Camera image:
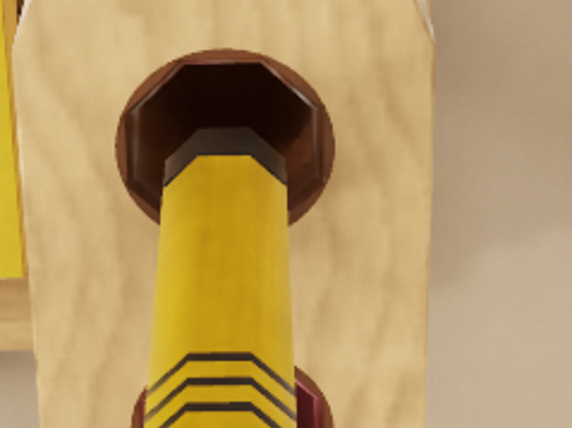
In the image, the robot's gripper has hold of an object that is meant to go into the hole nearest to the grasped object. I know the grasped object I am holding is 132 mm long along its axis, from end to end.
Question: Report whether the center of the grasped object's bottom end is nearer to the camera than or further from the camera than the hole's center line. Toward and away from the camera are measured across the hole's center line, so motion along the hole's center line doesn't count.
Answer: further
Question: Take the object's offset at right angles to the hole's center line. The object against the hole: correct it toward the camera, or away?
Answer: toward the camera
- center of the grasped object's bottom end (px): (225, 177)
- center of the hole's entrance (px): (224, 149)
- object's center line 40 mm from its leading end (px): (222, 370)
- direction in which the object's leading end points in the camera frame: [0.04, -0.44, 0.90]
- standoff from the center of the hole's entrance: 4.0 mm
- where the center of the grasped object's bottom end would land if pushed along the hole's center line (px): (226, 161)
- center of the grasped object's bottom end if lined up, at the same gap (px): (224, 165)
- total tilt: 1°
